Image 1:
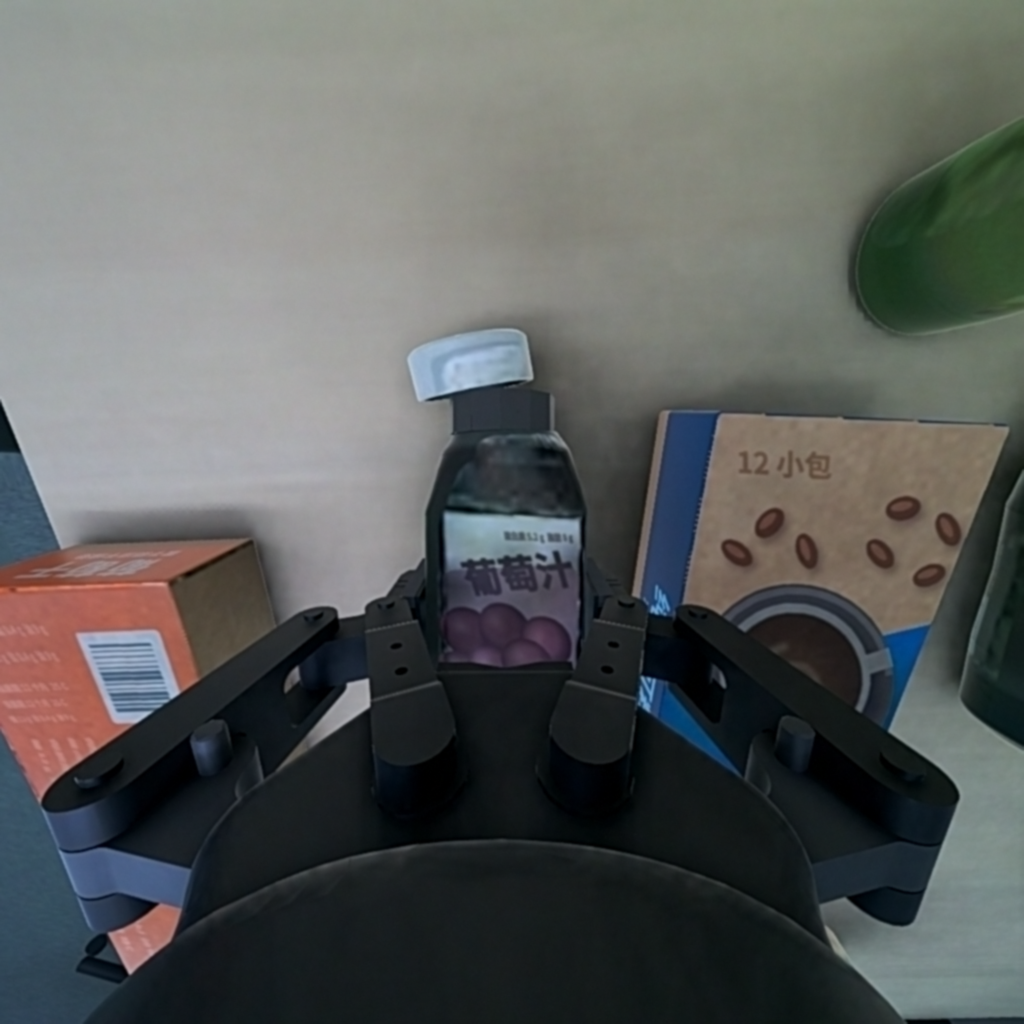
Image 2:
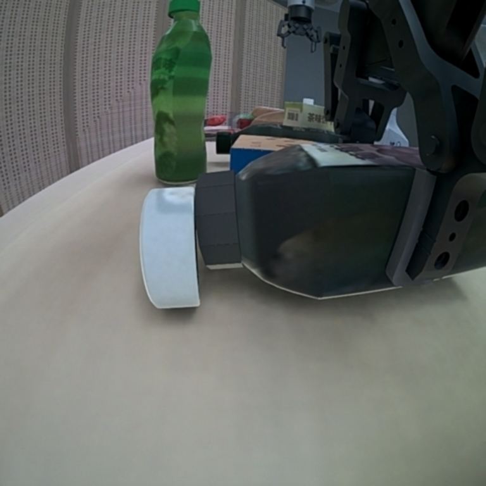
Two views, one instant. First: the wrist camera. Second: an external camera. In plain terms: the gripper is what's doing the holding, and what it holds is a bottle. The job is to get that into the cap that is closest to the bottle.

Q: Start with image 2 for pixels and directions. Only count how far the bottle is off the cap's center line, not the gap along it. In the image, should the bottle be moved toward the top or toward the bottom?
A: Bottom
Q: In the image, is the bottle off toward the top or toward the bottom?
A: Top
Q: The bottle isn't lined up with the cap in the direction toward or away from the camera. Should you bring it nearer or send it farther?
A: Nearer
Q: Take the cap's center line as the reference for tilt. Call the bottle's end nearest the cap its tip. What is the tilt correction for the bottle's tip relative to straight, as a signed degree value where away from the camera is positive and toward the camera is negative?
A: -13°
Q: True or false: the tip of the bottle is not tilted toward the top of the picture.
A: True
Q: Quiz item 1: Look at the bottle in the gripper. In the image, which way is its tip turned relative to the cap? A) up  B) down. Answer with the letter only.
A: B
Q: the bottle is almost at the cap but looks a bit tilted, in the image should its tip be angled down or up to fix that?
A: its tip should be angled up.
